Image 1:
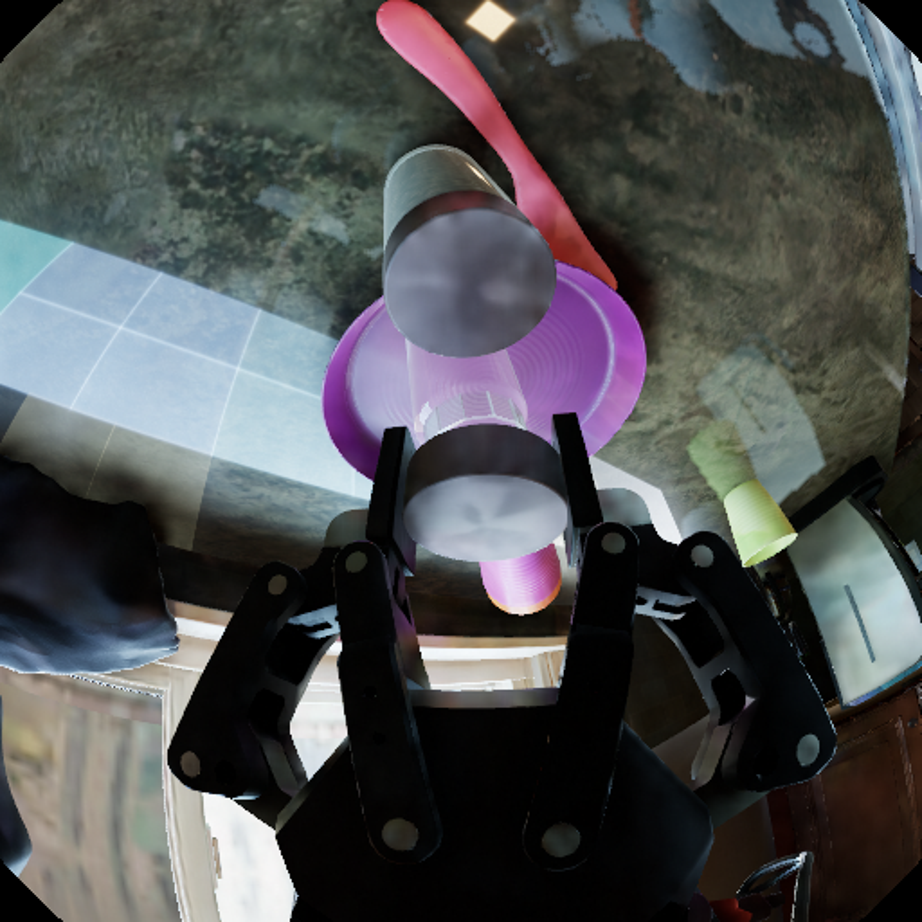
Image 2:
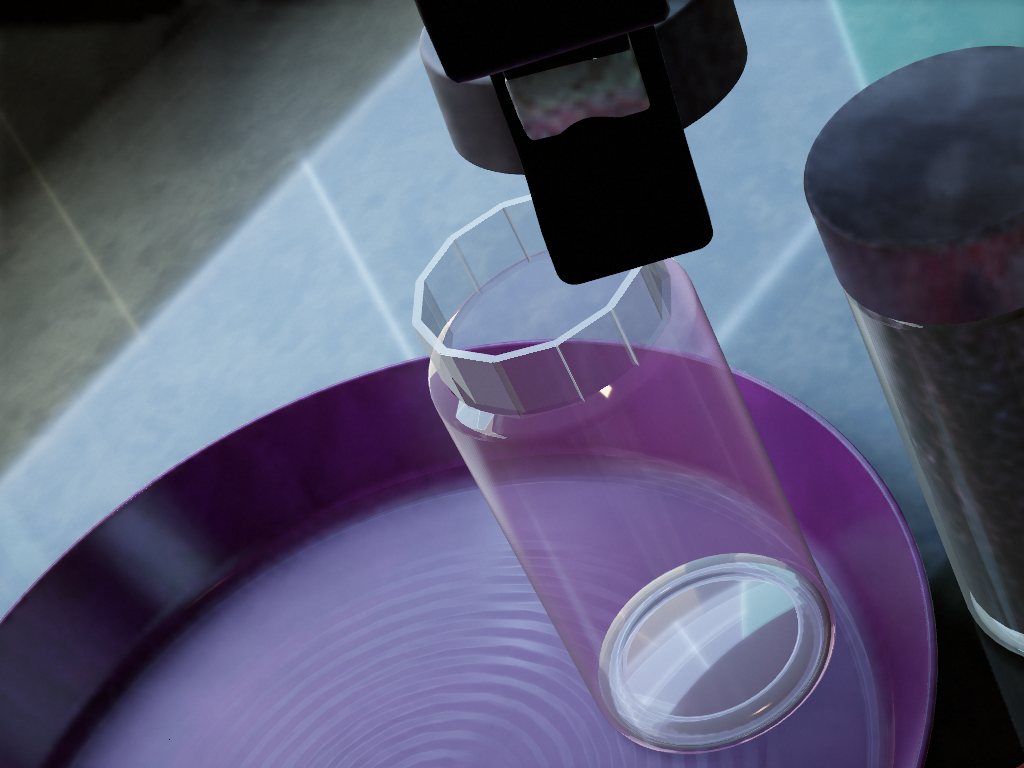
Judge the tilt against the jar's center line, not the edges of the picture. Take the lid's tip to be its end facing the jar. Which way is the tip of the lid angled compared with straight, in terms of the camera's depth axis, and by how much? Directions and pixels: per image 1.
Away from the camera, 4°
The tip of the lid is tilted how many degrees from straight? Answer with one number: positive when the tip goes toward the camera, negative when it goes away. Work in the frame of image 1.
-4°
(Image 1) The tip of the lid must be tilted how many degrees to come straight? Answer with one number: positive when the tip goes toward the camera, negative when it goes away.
+4°
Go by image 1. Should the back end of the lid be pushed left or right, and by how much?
Right, 8°
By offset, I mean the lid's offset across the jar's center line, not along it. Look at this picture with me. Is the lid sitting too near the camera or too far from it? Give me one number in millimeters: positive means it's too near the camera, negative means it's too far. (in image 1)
+20 mm
